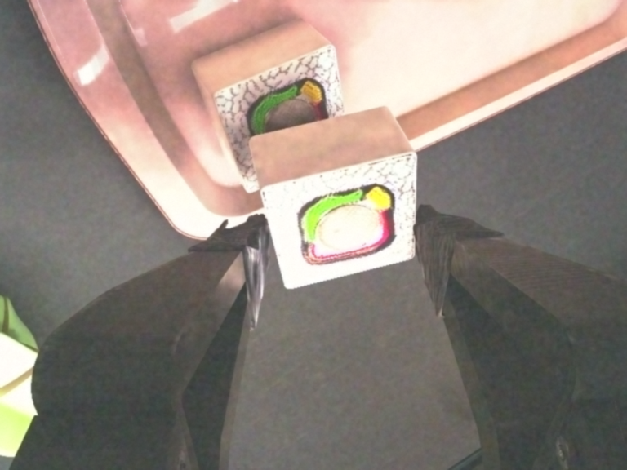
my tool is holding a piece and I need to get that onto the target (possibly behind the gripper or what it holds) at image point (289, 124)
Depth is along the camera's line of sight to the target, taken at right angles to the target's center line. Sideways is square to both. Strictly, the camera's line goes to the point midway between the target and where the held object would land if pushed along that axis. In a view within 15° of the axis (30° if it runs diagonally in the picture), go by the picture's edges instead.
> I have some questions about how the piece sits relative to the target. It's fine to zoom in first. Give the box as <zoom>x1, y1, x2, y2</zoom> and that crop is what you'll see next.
<zoom>90, 0, 470, 380</zoom>
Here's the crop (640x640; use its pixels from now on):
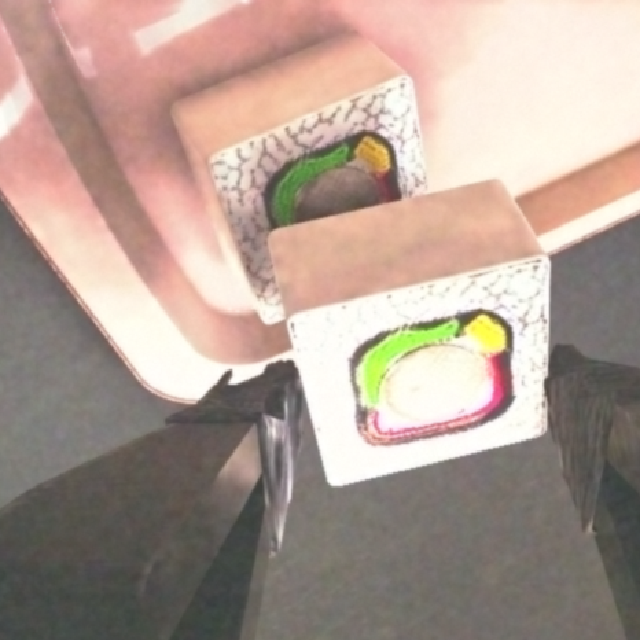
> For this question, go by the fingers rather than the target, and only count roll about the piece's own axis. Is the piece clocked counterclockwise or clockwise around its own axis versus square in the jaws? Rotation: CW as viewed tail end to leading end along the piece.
counterclockwise
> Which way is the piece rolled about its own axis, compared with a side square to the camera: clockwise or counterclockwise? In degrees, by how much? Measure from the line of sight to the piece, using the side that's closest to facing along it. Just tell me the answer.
10° clockwise
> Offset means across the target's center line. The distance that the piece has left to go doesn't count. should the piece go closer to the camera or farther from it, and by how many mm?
closer to the camera, 7 mm
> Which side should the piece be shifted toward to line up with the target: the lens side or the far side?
the lens side
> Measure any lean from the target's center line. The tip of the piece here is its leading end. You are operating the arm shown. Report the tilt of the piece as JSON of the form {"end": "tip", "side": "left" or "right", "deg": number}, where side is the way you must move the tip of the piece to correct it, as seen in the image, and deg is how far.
{"end": "tip", "side": "left", "deg": 12}
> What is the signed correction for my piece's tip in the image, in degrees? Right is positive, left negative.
-12°
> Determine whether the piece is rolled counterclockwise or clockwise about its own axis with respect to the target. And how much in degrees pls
3° clockwise
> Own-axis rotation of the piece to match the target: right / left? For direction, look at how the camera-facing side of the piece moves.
left
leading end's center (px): [397, 296]
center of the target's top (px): [335, 210]
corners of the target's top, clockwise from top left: [203, 159], [414, 71], [441, 250], [266, 331]
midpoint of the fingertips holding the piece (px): [419, 372]
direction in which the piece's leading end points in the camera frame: [-0.21, -0.69, 0.69]
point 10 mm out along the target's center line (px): [360, 239]
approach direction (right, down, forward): [-0.44, -0.62, 0.65]
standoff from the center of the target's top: 19 mm
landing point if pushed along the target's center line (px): [349, 236]
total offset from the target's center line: 7 mm
